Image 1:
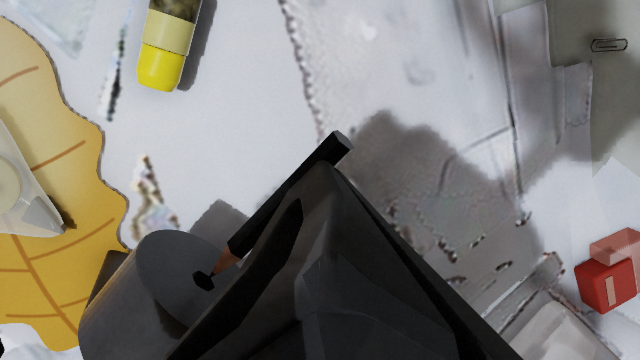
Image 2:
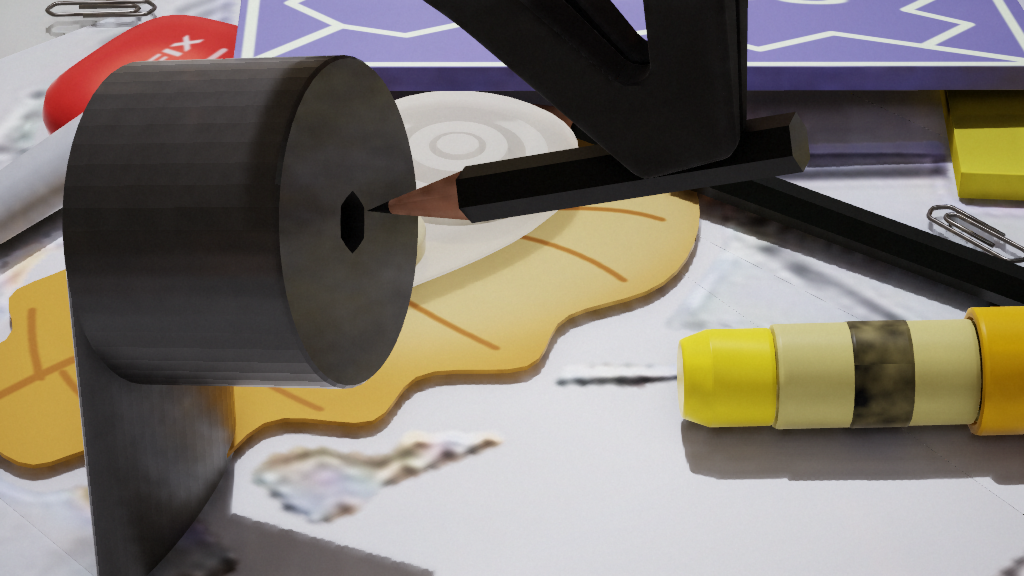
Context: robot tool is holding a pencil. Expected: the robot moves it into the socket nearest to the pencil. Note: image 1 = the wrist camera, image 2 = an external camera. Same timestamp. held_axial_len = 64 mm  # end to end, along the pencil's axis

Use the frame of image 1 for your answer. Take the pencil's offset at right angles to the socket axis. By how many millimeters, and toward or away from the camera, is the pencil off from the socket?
1.7 mm toward the camera.
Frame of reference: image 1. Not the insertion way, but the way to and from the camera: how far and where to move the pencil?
1.7 mm farther from the camera
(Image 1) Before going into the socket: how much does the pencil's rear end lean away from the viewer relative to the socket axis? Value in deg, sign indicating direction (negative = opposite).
-8
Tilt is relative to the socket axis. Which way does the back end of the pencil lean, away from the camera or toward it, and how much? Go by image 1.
Toward the camera, 8 degrees.
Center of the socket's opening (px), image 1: (203, 280)
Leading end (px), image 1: (208, 279)
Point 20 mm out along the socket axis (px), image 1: (241, 238)
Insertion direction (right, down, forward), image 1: [-0.65, 0.72, 0.24]
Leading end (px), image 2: (366, 210)
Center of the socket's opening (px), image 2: (352, 222)
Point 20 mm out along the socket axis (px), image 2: (484, 221)
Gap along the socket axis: 2.7 mm
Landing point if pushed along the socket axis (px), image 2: (349, 211)
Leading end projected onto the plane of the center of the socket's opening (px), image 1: (203, 284)
